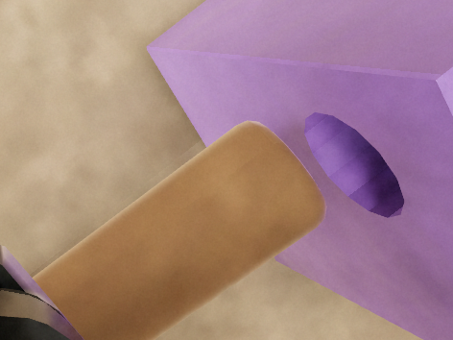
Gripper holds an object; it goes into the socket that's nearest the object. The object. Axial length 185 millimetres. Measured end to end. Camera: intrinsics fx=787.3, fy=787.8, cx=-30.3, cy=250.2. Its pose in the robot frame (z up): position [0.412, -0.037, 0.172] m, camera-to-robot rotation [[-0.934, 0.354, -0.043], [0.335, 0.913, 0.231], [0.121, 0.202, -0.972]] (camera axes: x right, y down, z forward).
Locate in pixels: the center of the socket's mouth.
(351, 165)
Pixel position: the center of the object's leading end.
(293, 163)
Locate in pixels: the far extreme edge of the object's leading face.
(287, 170)
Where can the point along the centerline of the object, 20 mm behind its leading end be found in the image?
(178, 244)
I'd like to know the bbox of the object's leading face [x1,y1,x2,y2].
[255, 114, 333, 211]
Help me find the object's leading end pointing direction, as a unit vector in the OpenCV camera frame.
[0.78, -0.59, -0.22]
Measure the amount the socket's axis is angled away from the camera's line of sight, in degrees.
68
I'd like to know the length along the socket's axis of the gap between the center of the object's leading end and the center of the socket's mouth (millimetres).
8.6
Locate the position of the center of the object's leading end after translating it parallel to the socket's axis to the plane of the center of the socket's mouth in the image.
(341, 126)
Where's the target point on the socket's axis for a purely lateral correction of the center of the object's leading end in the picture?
(306, 200)
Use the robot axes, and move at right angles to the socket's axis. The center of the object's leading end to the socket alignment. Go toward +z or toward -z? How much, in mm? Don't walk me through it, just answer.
3.7 mm -z
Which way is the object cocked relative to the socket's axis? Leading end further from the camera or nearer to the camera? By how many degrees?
11 deg nearer
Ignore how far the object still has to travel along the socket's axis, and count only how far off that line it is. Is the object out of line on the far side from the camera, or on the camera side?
On the camera side, 6.4 mm.
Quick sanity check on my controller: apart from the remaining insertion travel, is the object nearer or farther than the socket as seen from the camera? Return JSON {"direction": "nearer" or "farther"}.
{"direction": "nearer"}
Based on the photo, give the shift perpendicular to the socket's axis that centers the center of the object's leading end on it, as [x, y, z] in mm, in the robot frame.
[-2.2, 7.2, -3.7]
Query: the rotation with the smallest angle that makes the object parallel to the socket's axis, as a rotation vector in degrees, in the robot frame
[3, -10, -2]
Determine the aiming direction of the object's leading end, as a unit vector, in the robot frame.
[-0.93, -0.33, 0.19]
